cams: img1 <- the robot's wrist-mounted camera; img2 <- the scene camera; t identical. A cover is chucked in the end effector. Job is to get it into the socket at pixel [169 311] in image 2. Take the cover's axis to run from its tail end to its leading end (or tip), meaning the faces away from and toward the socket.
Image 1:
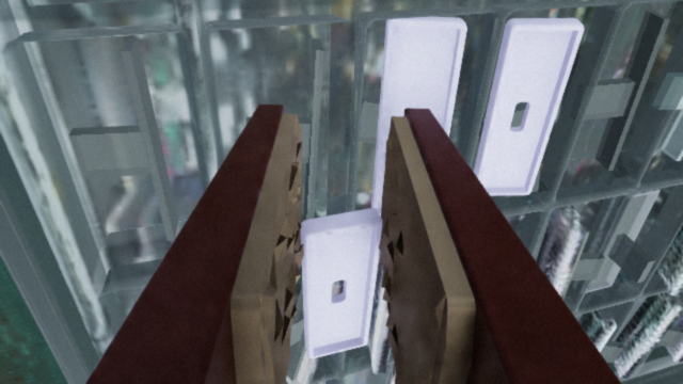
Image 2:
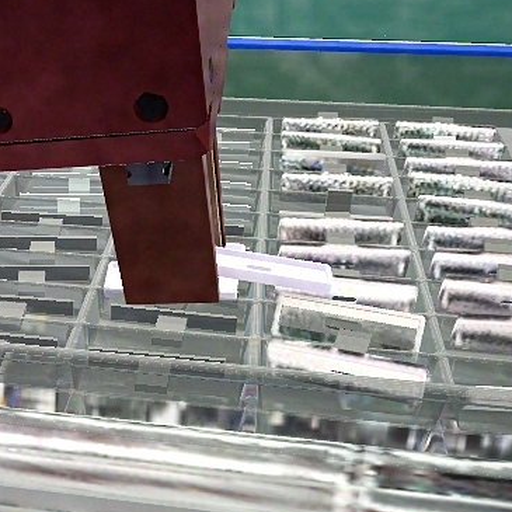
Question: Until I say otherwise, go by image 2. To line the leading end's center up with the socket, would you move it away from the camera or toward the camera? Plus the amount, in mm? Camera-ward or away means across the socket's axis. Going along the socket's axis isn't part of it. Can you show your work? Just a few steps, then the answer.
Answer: Image 2: leading end at [257, 273], socket at [169, 311]
Image 1: leading end at [336, 284], socket at [286, 156]
Let g be the gap along the axis, d the offset away from image 2's camera, and s the offset to the right in image 2
s ≈ 21.2 mm
In image 2 it looks 10.9 mm out along the axis: 0.91 g + 0.42 d - 0.02 s = 10.9
In image 1 it looks -0.2 mm across the axis (right is positive): 0.97 d - 0.26 s = -0.2
Solving: g = 9.9 mm, d = 5.5 mm
Answer: 5.5 mm toward
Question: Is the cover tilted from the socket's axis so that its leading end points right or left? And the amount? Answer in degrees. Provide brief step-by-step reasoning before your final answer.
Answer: Leading end at [257, 273]
10 mm back along its center line: [265, 237]
If it were straight, that would be at [261, 236]
The difference has a component of 4.6 px right
At about 4.1 px/mm, that's 4.6 / 4.1 = 1.1 mm
Its tail end leans asin(1.1 / 10) = 6° that way, so its leading end points left
Answer: 6° left
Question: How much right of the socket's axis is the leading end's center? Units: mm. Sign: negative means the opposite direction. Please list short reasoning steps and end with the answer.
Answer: Leading end at [257, 273], socket at [169, 311]
Gap along the axis ≈ 9.9 mm
Pushed straight in, it lands at [253, 309]
Its miss has a component of 83.3 px right
Scale that way ≈ 3.93 px/mm
Offset = 83.3 / 3.93 = 21.2 mm
Answer: 21.2
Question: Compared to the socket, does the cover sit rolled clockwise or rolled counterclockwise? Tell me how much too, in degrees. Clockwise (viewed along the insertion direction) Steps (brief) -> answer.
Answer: Across its leading end, its midline runs from [186, 262] to [329, 285]
Matched to the socket, that would run from [187, 261] to [329, 286]
So it's rolled about 2° counterclockwise
Answer: 2° counterclockwise
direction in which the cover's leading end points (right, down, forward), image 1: [-0.27, -0.67, 0.69]
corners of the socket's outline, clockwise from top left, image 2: [97, 289], [252, 301], [249, 336], [84, 322]
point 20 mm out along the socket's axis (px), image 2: [174, 238]
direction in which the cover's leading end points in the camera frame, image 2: [-0.09, 0.86, 0.51]
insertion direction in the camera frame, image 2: [0.01, 0.88, 0.47]
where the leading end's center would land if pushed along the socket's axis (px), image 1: [321, 246]
